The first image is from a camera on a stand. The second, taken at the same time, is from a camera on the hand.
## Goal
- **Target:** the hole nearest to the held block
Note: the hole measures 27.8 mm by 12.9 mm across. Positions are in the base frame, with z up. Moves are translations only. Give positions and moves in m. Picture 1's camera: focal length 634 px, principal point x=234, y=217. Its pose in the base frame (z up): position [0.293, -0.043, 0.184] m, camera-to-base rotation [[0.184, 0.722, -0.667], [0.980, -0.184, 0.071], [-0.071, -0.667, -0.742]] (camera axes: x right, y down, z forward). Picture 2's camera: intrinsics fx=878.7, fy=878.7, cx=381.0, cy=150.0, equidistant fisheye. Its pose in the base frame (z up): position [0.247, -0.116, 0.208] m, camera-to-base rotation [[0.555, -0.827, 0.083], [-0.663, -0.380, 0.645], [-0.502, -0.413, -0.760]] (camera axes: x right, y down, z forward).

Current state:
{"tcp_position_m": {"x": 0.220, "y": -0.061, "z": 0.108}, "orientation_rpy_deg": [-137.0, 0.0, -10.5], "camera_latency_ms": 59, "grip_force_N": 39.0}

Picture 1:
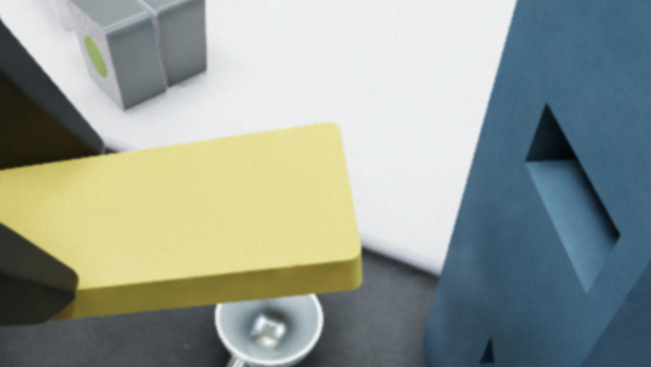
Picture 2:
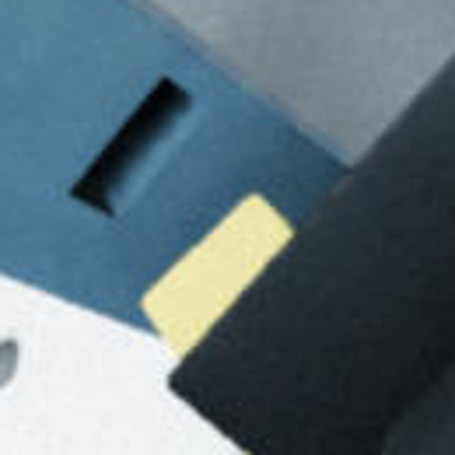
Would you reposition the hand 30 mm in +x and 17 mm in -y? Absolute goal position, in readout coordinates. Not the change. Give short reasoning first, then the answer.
Now at {"x": 0.220, "y": -0.061, "z": 0.108}
Move by {"x": 0.030, "y": -0.017, "z": 0.000}
x: 0.220 + 0.030 = 0.250
y: -0.061 - 0.017 = -0.078
z: 0.108 + 0.000 = 0.108
Answer: {"x": 0.250, "y": -0.078, "z": 0.108}
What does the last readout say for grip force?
39.0 N
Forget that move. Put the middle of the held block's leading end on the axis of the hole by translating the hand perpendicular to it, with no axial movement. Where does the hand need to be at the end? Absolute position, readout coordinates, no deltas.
{"x": 0.220, "y": -0.061, "z": 0.108}
